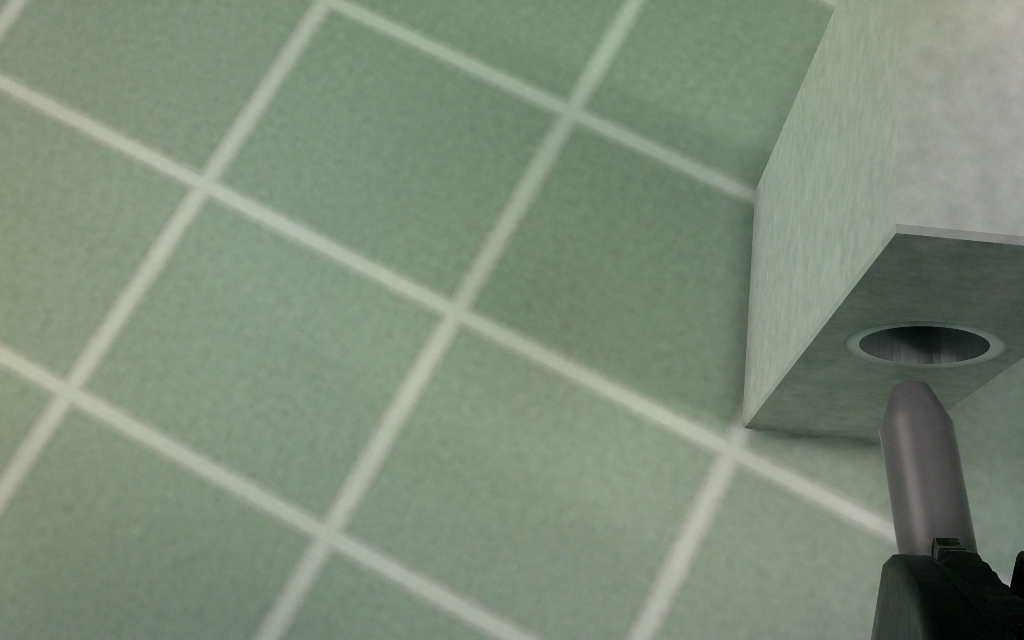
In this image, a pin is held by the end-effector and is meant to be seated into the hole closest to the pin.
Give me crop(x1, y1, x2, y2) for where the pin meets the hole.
crop(704, 320, 1024, 640)
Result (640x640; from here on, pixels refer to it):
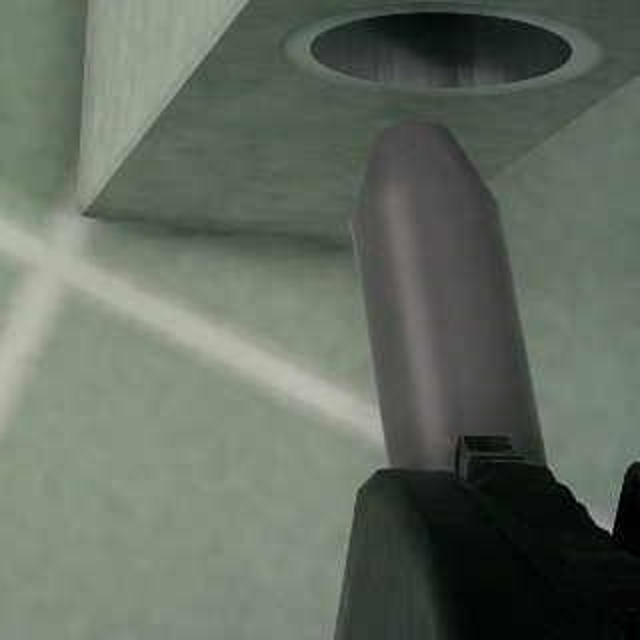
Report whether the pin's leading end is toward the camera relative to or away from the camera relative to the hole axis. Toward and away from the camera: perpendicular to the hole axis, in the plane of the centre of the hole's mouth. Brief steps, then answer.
Leading end at (410, 132), hole at (438, 51)
Gap along the axis ≈ 3.7 mm
Pushed straight in, it lands at (411, 71)
Its miss has a component of 19.6 px away from the camera
Scale that way ≈ 5.33 px/mm
Offset = 19.6 / 5.33 = 3.7 mm
So: Away
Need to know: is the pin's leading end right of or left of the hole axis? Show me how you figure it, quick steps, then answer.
Leading end at (410, 132), hole at (438, 51)
Gap along the axis ≈ 3.7 mm
Pushed straight in, it lands at (411, 71)
Its miss has a component of 26.9 px left
Scale that way ≈ 18.76 px/mm
Offset = 26.9 / 18.76 = 1.4 mm
So: Left
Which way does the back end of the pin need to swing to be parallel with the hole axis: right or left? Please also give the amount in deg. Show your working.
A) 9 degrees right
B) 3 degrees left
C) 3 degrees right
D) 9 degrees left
Leading end at (410, 132)
10 mm back along its center line: (439, 301)
If it were straight, that would be at (408, 306)
The difference has a component of 30.5 px right
At about 19.2 px/mm, that's 30.5 / 19.2 = 1.6 mm
Its back end leans asin(1.6 / 10) = 9° that way, so its leading end points left
So: D
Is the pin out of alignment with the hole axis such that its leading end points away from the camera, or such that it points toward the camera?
Away
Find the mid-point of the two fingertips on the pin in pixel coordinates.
(505, 616)
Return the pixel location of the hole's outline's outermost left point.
(309, 49)
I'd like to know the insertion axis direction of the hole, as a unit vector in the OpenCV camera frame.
[0.11, -0.95, 0.30]
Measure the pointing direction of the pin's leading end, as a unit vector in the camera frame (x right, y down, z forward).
[-0.01, -0.90, 0.43]
